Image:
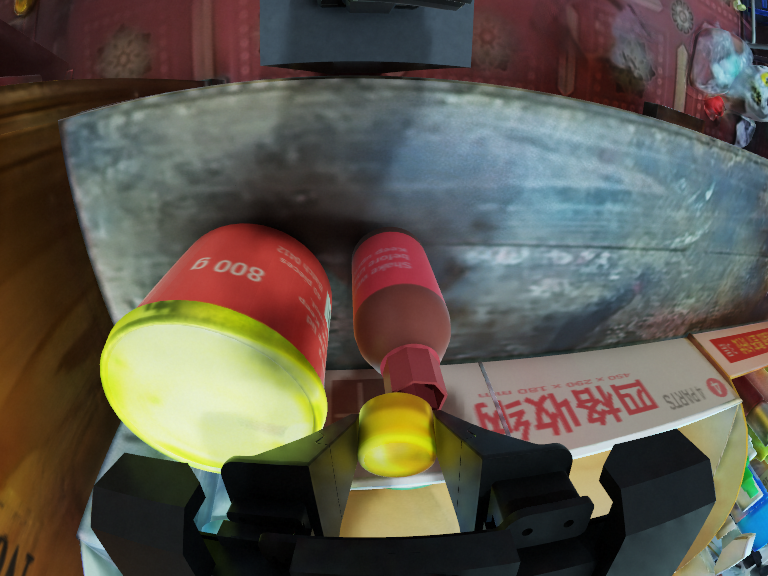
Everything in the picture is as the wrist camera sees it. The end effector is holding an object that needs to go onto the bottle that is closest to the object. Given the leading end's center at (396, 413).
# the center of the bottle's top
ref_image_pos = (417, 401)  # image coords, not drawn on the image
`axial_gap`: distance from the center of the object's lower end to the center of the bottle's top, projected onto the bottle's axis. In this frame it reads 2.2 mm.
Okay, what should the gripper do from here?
Swing the object's back end 5.1° to the right, pivoting on its leading end. Shift the object 11 mm to the right and 3 mm toward the viewer. Then guide it straight on.
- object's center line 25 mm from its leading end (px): (397, 458)
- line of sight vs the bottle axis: 49.9°
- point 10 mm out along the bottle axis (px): (420, 417)
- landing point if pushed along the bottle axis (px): (395, 409)
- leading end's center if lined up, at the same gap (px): (418, 404)
